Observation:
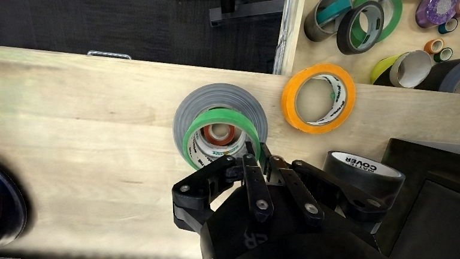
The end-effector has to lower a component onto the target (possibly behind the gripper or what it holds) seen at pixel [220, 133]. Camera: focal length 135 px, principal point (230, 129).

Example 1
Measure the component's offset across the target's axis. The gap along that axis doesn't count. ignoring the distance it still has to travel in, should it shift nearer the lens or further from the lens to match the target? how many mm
nearer the lens, 3 mm

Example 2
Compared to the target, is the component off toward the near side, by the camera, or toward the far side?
Toward the far side, 3 mm.

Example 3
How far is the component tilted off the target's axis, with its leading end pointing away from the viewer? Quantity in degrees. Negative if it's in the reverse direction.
-17.0

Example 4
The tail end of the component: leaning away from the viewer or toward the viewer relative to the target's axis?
away

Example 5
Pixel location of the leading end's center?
(222, 140)

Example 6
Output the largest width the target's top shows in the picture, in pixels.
96 px

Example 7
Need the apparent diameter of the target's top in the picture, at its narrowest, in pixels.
92 px

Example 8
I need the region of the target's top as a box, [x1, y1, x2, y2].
[172, 83, 267, 175]

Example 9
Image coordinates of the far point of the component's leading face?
(216, 164)

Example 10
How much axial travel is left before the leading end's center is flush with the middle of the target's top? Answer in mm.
Hard to tell at this size: probably 16 to 37 mm. A closer look would settle it.

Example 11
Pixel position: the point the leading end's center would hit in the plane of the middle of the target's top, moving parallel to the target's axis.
(223, 136)

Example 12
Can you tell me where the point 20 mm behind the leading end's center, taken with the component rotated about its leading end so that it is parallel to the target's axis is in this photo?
(222, 145)
